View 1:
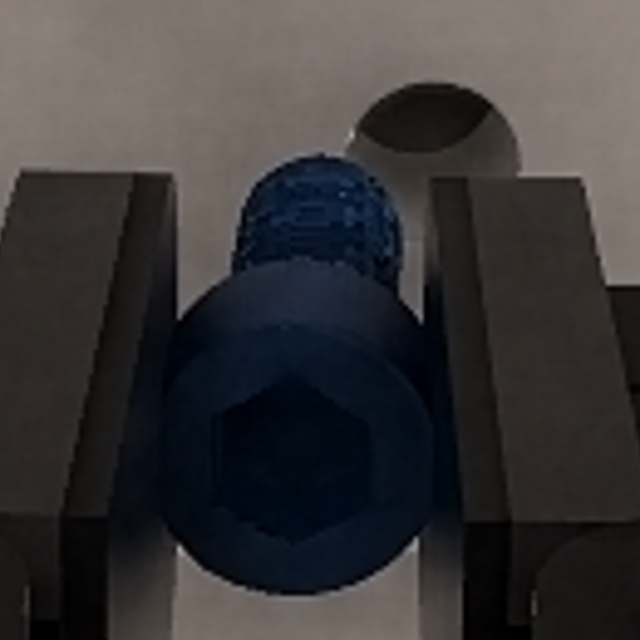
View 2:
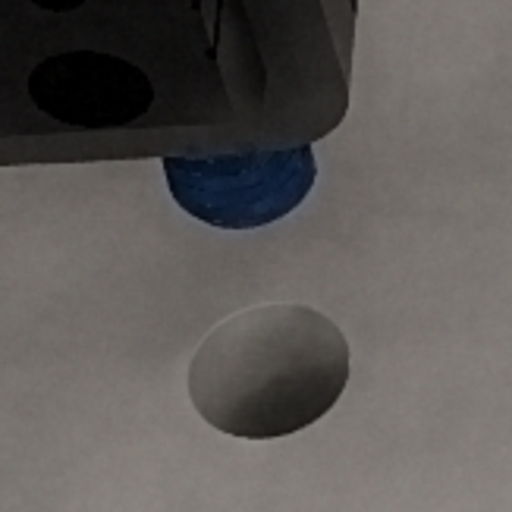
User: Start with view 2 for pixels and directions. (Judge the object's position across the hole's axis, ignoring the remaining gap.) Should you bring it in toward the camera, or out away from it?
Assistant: In toward the camera

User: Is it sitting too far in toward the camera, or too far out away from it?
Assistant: Too far out away from it

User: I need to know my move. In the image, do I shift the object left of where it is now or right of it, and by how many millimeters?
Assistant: Left of it, 2.0 mm

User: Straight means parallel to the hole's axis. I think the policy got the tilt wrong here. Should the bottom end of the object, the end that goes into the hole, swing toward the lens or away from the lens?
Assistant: away

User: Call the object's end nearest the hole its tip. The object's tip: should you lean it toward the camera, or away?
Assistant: away
